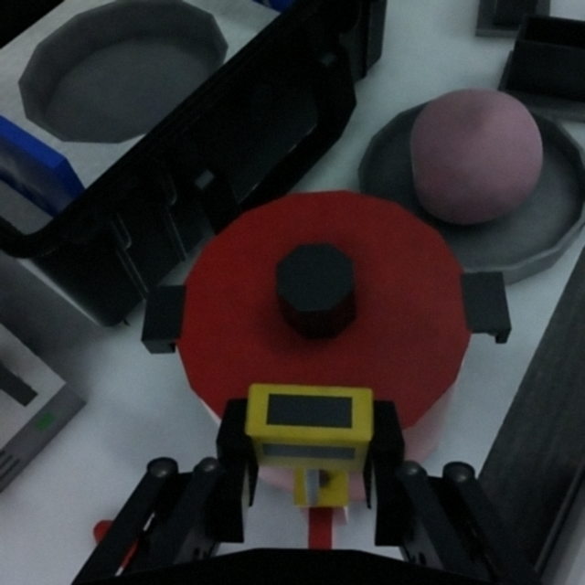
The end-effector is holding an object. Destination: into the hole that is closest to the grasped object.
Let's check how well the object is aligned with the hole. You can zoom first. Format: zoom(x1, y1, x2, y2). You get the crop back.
zoom(230, 435, 380, 585)
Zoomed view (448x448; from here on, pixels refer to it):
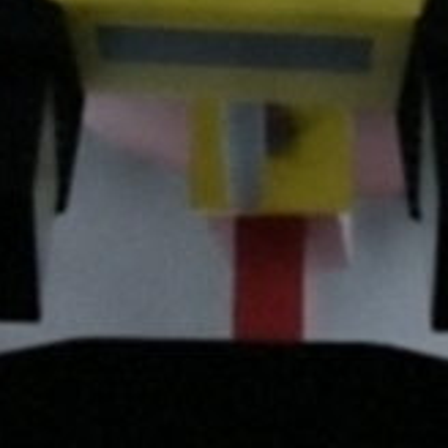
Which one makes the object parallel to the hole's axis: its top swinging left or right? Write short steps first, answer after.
Lower end at (246, 206)
50 mm back along its center line: (240, 36)
If it were straight, that would be at (192, 81)
The difference has a component of 47.8 px right
At about 11.28 px/mm, that's 47.8 / 11.28 = 4.2 mm
Its top leans asin(4.2 / 50) = 5° that way, so its lower end points left
Answer: Left
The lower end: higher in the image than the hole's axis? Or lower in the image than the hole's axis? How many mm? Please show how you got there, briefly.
Lower end at (246, 206), hole at (270, 127)
Gap along the axis ≈ 1.8 mm
Pushed straight in, it lands at (247, 210)
Its miss has a component of 82.4 px down in the image
Scale that way ≈ 9.11 px/mm
Offset = 82.4 / 9.11 = 9.0 mm
Answer: 9.0 mm lower
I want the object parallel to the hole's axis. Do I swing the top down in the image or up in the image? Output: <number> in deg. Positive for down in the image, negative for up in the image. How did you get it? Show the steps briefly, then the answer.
Lower end at (246, 206)
50 mm back along its center line: (240, 36)
If it were straight, that would be at (192, 81)
The difference has a component of 44.3 px up in the image
At about 11.23 px/mm, that's 44.3 / 11.23 = 3.9 mm
Its top leans asin(3.9 / 50) = 4° that way, so its lower end points down in the image
Answer: 4
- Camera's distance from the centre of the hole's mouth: 22.7 cm
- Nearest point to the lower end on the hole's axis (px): (268, 123)
